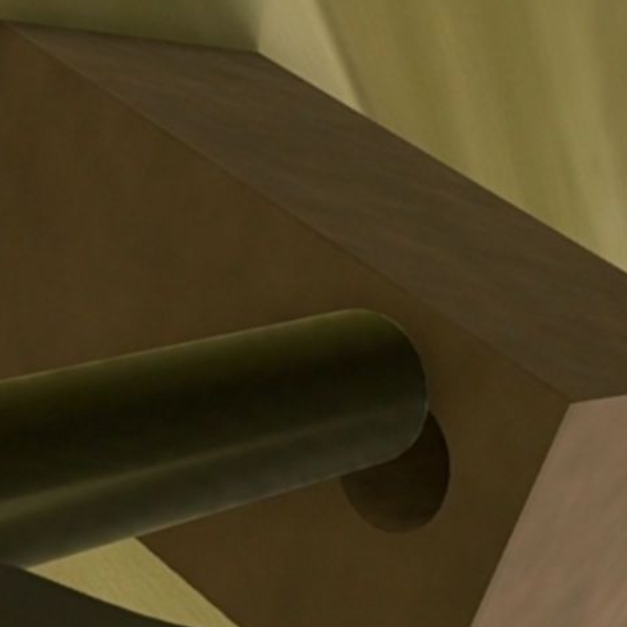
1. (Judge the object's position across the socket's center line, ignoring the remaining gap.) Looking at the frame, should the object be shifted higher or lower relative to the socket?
Lower
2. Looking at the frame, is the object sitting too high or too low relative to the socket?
Too high
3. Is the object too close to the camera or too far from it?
Too close
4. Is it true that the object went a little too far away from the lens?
No
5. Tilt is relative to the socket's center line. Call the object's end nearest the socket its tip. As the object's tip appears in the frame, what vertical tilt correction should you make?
Tip tilted down
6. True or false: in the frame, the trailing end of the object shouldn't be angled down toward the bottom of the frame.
True
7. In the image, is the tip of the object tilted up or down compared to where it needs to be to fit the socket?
up
